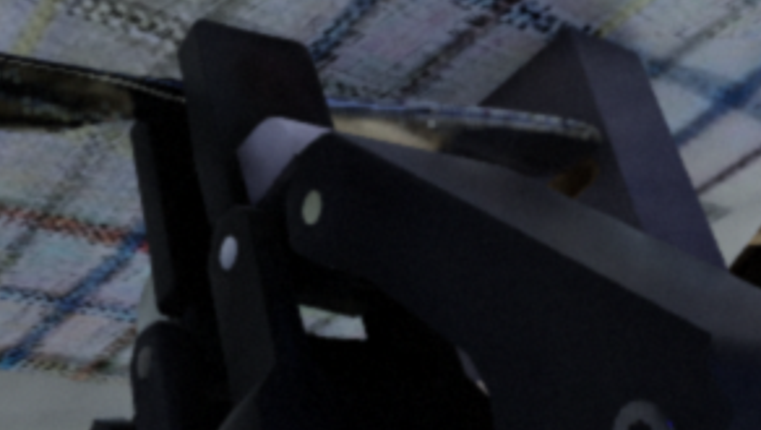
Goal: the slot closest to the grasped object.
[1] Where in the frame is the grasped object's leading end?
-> [583, 155]
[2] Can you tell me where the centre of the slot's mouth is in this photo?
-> [559, 192]
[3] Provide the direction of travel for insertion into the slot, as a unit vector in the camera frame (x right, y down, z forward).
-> [0.82, 0.27, 0.50]
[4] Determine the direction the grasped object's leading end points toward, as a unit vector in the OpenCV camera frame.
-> [0.78, 0.13, 0.62]
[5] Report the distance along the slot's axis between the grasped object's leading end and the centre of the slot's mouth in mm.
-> 1.9 mm
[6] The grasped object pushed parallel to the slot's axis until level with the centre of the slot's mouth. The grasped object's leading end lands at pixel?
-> [589, 157]
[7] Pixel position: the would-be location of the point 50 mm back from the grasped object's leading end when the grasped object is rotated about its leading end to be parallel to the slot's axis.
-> [408, 94]
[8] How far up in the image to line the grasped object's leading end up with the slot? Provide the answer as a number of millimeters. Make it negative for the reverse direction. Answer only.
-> -9.7
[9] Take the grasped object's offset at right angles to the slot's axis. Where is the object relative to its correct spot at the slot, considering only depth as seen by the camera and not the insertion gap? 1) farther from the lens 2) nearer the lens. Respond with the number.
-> 2
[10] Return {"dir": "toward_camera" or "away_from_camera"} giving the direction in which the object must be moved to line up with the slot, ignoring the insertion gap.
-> {"dir": "away_from_camera"}
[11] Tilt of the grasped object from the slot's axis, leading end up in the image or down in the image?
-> up
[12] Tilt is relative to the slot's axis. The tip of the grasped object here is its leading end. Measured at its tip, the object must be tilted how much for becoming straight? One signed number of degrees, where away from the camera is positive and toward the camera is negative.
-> -8°
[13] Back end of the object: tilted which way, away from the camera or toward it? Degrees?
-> Toward the camera, 8°
